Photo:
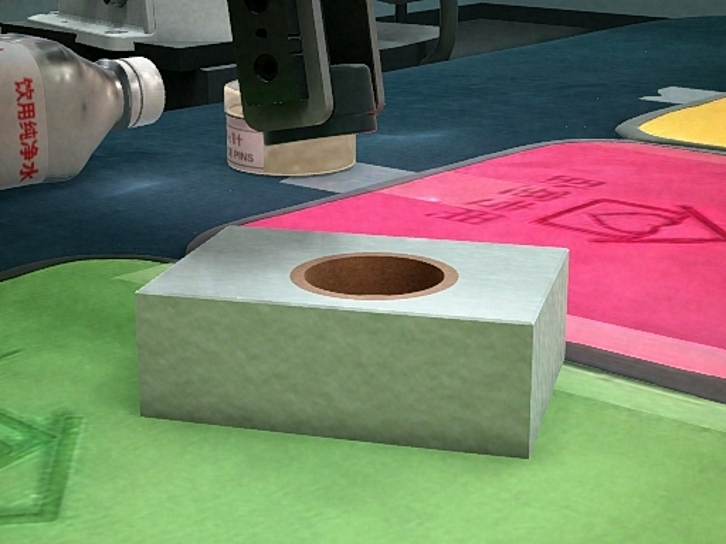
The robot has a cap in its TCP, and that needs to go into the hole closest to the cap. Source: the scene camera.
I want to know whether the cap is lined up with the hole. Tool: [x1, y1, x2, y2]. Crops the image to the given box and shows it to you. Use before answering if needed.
[60, 40, 490, 470]
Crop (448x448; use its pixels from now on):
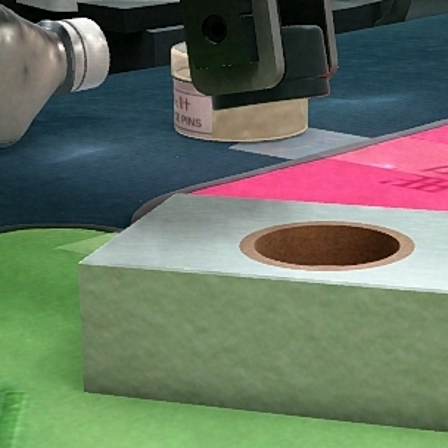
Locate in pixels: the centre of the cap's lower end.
(271, 104)
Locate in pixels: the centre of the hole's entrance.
(326, 244)
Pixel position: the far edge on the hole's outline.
(325, 224)
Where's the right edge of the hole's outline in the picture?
(400, 244)
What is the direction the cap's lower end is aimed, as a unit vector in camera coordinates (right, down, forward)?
[0.12, 0.99, 0.08]
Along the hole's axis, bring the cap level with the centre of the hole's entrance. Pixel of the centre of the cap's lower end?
(272, 222)
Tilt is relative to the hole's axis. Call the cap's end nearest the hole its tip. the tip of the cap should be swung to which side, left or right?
left
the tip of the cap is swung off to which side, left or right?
right
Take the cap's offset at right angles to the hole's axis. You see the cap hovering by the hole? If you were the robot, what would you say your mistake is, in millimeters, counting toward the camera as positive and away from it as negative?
-19.5 mm
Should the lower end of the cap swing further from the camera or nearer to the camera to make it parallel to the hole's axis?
Further
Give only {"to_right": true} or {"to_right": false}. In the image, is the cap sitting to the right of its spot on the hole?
{"to_right": false}
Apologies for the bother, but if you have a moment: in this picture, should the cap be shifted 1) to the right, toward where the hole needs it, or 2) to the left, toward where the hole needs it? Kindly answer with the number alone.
1
